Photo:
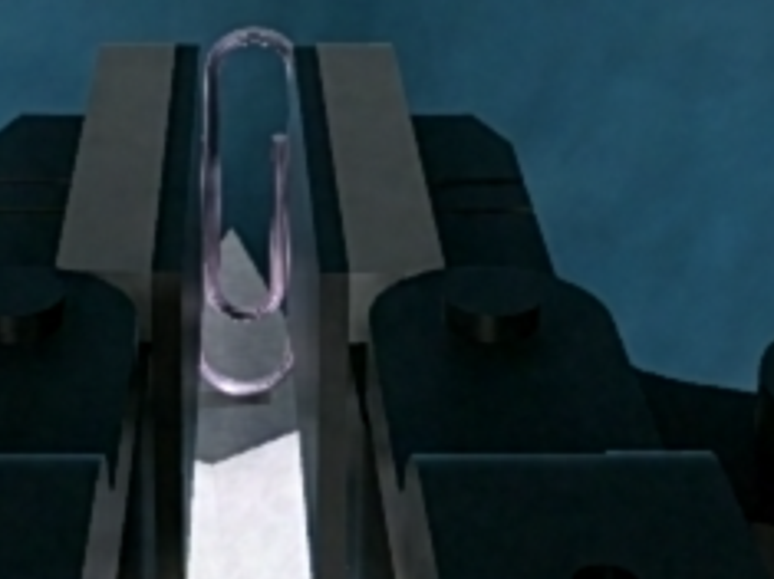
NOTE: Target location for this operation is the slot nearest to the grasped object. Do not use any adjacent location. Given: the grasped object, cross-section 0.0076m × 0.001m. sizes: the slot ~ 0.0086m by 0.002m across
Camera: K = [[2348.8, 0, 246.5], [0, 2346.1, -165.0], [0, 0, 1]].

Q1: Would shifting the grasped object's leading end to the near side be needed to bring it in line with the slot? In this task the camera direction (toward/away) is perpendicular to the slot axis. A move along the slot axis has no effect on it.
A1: No
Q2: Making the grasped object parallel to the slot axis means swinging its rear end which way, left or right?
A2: Left
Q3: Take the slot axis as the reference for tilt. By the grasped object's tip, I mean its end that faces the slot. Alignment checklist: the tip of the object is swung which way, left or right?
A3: left
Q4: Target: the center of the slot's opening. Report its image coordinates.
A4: (217, 399)
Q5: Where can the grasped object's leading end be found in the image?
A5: (245, 393)
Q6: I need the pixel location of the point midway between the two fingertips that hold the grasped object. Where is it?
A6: (247, 222)
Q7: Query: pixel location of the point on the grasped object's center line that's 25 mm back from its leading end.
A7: (245, 80)
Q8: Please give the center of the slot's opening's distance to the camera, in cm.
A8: 17.8 cm
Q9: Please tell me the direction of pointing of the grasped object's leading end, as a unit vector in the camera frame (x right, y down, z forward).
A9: [0.00, 0.93, 0.37]
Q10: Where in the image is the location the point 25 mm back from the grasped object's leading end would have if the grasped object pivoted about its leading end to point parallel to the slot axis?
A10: (210, 81)
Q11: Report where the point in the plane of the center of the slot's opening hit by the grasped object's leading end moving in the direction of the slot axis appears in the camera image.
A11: (250, 436)
